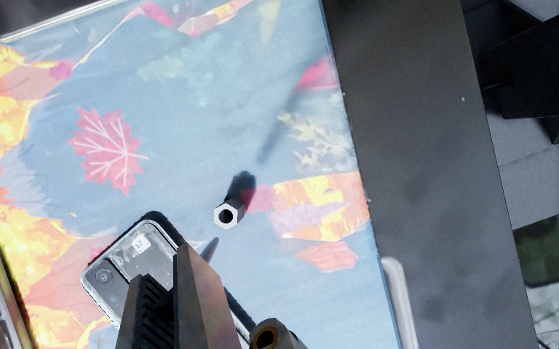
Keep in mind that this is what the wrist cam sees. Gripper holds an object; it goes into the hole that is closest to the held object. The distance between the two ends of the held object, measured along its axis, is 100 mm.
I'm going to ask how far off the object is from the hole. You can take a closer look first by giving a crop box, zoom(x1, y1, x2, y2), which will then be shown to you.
zoom(160, 170, 260, 270)
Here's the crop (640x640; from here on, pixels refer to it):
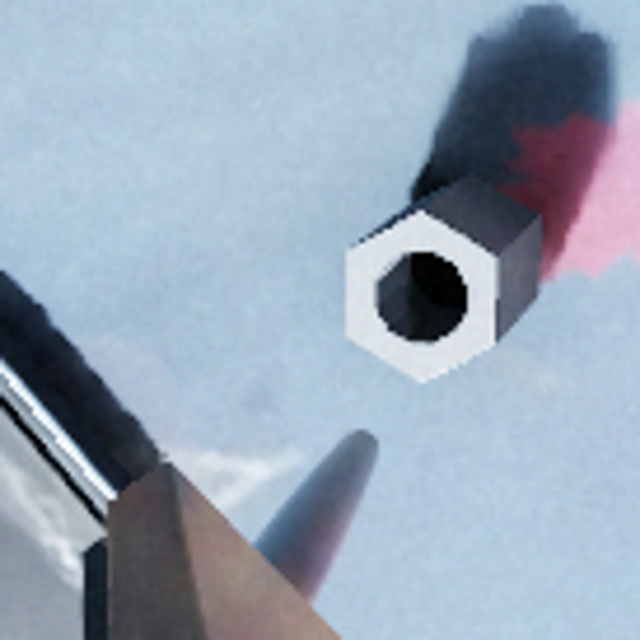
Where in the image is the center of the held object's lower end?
(359, 449)
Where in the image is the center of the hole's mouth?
(421, 297)
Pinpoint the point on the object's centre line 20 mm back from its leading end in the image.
(324, 506)
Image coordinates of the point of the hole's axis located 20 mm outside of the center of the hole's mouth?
(367, 345)
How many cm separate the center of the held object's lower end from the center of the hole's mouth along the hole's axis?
2.34 cm
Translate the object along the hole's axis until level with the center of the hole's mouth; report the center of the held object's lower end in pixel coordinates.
(423, 383)
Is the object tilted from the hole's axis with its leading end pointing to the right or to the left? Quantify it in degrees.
Left, 7°
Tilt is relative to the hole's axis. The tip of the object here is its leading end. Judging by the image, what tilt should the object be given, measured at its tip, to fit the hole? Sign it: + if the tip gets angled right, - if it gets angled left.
7°
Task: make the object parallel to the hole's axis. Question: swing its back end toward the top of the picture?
No
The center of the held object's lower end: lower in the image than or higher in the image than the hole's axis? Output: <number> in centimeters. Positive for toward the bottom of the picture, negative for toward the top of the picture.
+0.84
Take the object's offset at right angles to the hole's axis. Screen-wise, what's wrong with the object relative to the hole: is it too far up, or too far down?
It's too far down on the screen.
